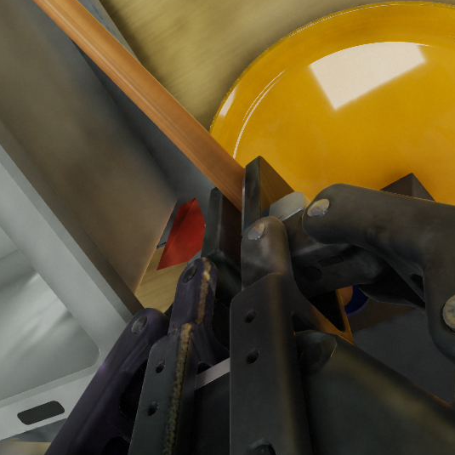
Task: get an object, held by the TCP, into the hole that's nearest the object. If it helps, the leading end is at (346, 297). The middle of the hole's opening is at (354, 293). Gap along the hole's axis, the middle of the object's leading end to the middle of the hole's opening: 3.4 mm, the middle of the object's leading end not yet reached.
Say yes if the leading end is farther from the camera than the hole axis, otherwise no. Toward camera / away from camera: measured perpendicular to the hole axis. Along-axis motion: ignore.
no
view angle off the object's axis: 50°
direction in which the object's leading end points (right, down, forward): [0.65, 0.68, 0.34]
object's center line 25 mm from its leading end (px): (305, 255)
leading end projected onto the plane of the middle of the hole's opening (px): (352, 303)

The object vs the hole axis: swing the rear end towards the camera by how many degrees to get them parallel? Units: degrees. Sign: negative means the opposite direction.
-10

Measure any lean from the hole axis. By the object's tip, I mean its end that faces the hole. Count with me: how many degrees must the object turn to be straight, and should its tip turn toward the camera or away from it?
10 degrees, toward the camera.

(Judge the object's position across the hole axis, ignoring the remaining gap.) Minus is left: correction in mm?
3.2 mm
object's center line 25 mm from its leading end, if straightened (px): (303, 249)
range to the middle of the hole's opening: 19.8 cm
